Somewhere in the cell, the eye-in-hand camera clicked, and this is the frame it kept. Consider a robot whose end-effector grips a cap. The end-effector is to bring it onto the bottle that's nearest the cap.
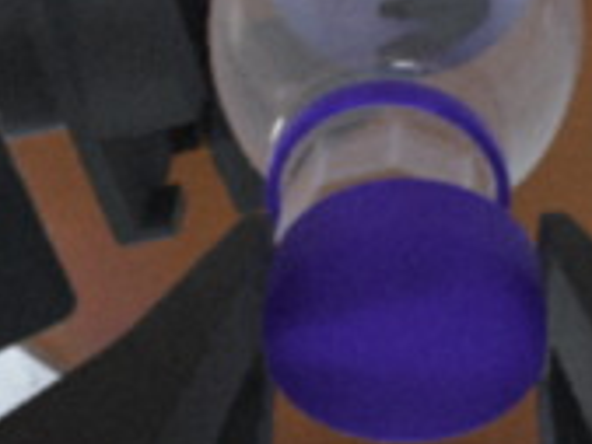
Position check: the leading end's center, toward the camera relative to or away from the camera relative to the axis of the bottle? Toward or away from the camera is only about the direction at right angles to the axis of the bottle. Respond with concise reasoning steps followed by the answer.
Leading end at (405,284), bottle at (385,250)
Gap along the axis ≈ 2.6 mm
Pushed straight on, it lands at (405,270)
Its miss has a component of 19.2 px away from the camera
Scale that way ≈ 7.23 px/mm
Offset = 19.2 / 7.23 = 2.7 mm
So: away
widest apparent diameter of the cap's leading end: 269 px
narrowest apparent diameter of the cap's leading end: 200 px
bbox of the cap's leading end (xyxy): [270, 176, 540, 375]
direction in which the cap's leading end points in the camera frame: [0.01, -0.43, 0.90]
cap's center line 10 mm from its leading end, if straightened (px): (403,342)
